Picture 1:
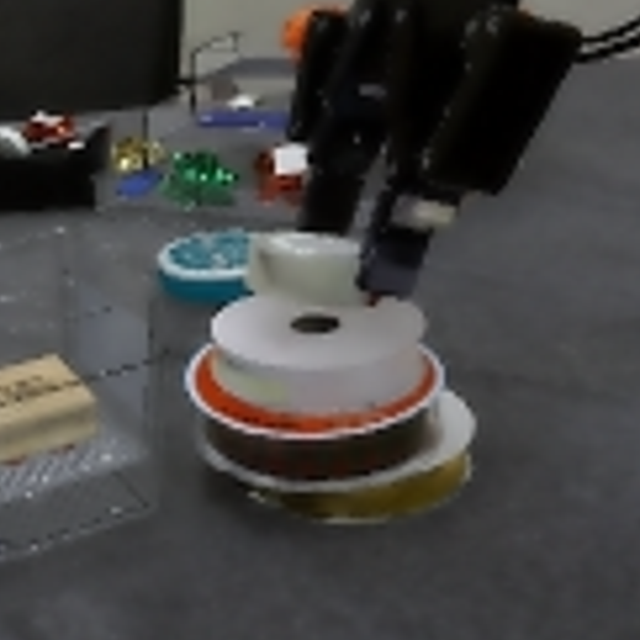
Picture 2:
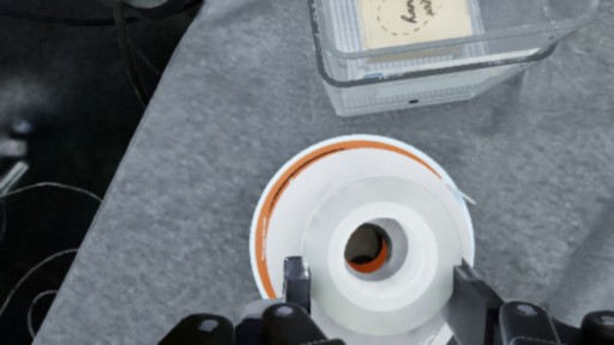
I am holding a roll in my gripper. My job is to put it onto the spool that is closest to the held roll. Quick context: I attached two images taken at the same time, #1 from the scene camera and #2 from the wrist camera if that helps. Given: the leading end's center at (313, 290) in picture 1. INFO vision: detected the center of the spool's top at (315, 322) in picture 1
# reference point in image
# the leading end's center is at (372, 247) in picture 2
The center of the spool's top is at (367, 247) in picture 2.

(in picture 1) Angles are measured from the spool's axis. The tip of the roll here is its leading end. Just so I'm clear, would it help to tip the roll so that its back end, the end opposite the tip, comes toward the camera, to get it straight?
Yes

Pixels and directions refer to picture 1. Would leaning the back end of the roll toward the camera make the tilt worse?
No

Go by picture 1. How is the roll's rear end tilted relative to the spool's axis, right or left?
right

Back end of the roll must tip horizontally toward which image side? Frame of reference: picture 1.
Left
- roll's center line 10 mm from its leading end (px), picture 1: (316, 266)
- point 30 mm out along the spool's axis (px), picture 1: (312, 253)
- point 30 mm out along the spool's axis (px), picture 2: (376, 245)
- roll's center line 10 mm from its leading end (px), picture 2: (377, 252)
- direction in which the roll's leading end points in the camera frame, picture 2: [-0.03, -0.02, 1.00]
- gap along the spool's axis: 14.0 mm
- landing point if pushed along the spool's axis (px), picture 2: (369, 248)
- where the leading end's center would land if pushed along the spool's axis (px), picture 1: (314, 322)

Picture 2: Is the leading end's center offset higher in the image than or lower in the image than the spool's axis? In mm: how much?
0.2 mm lower

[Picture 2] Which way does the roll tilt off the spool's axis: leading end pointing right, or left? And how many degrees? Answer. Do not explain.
4 degrees left

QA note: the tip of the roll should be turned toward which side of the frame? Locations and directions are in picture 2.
Right

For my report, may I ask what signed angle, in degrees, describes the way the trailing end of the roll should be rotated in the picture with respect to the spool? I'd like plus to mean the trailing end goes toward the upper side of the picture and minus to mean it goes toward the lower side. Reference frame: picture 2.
+12°

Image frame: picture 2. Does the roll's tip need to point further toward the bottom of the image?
Yes
